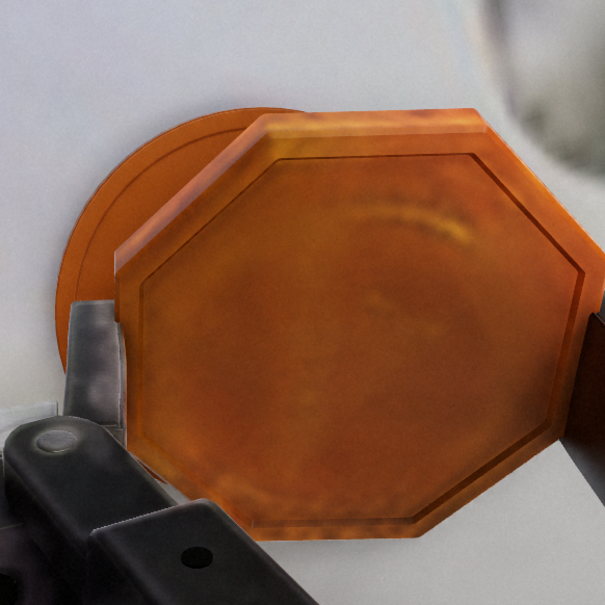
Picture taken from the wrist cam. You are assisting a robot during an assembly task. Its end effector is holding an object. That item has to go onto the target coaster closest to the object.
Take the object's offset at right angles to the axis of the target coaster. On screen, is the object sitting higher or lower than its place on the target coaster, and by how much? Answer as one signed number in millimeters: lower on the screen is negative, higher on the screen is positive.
+4.1 mm
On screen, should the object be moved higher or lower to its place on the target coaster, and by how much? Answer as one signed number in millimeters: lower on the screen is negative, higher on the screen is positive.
-4.1 mm
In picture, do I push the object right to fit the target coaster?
No
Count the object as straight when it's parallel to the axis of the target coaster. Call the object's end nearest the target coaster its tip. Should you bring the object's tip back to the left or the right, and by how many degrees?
The left, 5.1°
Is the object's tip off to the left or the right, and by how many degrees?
The right, 5.1°
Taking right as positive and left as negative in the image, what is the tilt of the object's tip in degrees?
5.1°
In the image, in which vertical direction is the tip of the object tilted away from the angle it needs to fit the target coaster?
Up
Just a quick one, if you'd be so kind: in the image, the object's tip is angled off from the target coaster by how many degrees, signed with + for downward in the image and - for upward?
-19.1°
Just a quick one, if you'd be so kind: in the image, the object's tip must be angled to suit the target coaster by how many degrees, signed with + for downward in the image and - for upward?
+19.1°
